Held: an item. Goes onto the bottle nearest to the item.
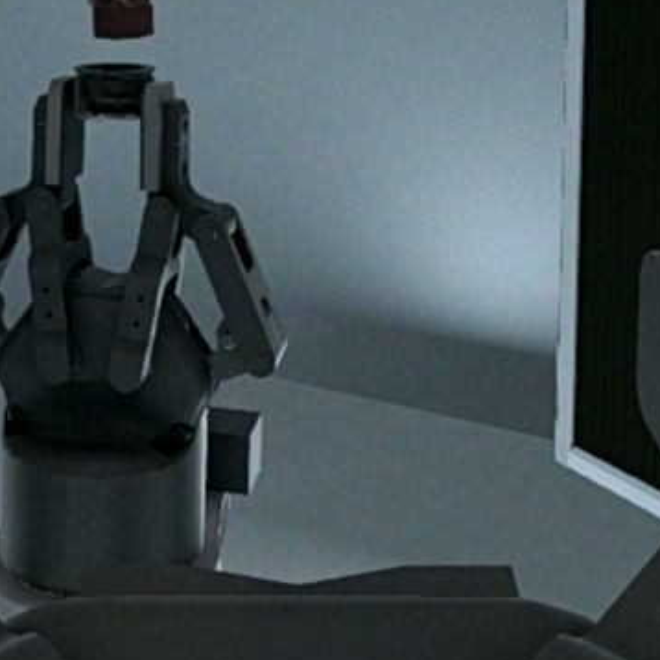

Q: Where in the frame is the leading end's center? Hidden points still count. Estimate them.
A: (114, 67)
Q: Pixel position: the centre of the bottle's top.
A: (123, 34)
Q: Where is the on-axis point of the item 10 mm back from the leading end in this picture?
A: (114, 94)
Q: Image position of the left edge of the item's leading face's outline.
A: (73, 67)
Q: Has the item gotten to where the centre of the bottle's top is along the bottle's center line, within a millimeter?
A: no
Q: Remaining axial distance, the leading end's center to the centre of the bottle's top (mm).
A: 9.4 mm
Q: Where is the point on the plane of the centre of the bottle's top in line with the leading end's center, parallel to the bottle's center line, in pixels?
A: (113, 42)
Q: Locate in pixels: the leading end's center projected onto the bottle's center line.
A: (124, 58)
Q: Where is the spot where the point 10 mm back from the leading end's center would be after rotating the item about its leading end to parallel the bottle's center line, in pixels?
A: (116, 93)
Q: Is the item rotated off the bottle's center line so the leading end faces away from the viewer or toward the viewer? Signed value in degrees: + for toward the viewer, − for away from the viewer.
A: -6
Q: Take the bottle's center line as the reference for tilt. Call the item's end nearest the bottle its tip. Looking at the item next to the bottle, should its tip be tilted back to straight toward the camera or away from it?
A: Its tip should be tilted back toward the camera.
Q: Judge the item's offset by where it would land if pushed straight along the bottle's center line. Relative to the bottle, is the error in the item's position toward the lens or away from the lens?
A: Toward the lens
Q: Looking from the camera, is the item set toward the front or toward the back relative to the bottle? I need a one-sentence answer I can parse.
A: It is set toward the front.
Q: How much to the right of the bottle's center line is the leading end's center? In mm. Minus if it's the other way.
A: -3.8
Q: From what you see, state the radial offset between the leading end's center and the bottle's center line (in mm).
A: 14.7
